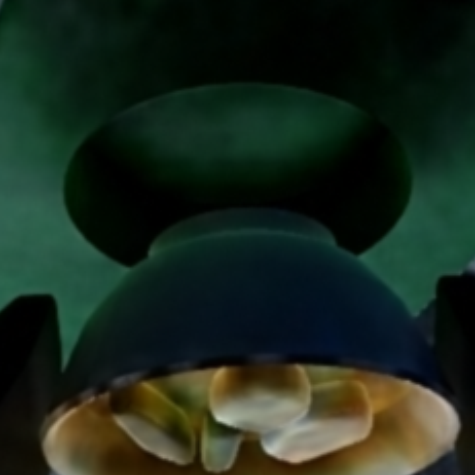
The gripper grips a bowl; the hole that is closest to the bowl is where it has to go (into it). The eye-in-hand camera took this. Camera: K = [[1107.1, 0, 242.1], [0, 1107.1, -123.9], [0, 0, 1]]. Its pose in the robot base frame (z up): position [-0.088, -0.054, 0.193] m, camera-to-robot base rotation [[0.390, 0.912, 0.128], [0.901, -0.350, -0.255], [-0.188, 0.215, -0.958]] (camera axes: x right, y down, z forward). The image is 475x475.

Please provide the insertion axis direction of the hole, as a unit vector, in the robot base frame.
[-0.50, 0.00, -0.87]
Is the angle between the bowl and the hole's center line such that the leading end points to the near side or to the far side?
near side
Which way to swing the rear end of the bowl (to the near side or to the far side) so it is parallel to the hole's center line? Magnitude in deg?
near side, 5.2°
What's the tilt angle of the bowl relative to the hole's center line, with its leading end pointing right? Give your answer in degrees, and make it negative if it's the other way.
-0.8
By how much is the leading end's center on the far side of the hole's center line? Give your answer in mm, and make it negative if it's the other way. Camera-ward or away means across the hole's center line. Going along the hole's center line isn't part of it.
+0.5
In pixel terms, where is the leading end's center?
(242,253)
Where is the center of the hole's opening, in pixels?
(238,195)
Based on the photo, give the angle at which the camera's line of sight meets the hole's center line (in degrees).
56.1°
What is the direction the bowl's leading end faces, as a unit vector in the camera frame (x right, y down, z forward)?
[-0.05, -0.71, 0.70]
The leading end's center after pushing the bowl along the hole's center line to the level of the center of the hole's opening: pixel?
(240,197)
